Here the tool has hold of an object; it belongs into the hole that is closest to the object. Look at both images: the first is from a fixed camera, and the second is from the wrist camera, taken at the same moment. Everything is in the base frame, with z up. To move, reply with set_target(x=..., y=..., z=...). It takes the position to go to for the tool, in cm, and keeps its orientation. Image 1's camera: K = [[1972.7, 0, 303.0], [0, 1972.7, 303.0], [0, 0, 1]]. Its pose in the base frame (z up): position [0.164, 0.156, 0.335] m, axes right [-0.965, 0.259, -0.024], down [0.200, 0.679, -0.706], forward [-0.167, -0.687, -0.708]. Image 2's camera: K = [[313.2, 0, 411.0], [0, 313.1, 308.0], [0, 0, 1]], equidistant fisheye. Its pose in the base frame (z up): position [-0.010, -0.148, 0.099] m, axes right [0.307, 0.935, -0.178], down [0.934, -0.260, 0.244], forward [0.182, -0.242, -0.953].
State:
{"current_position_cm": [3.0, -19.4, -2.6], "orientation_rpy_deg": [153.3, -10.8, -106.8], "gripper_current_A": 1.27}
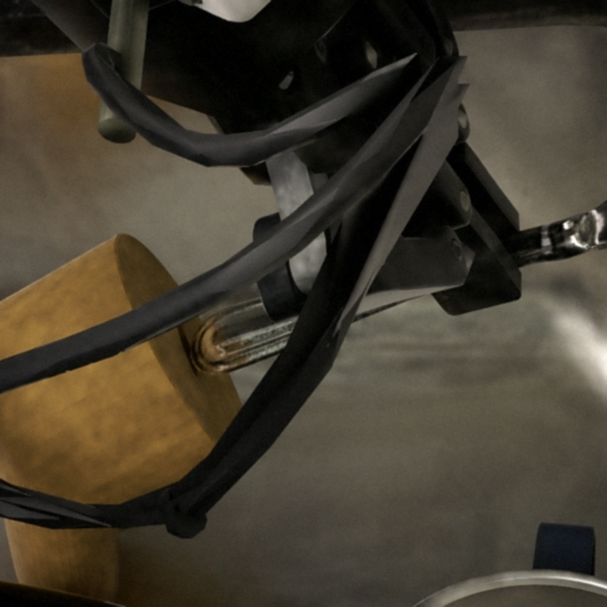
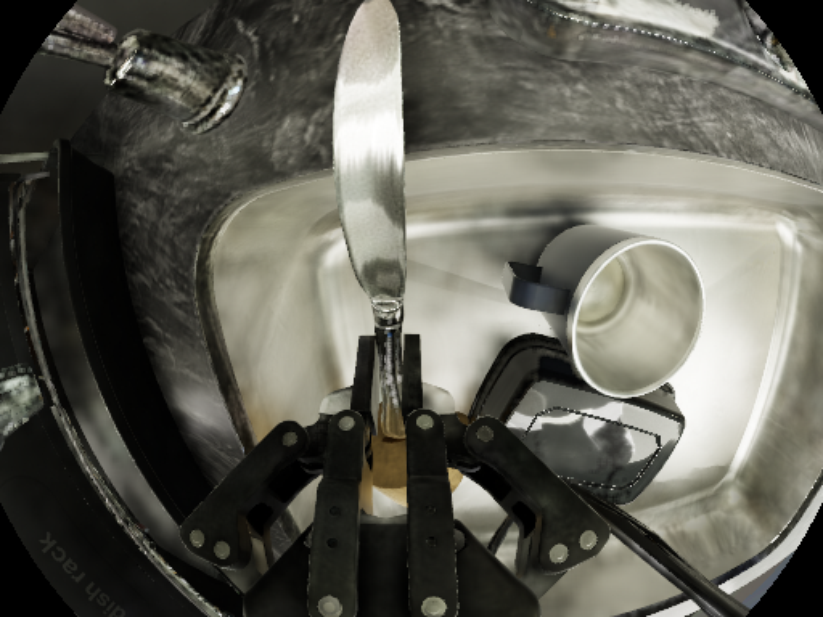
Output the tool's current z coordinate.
-2.6
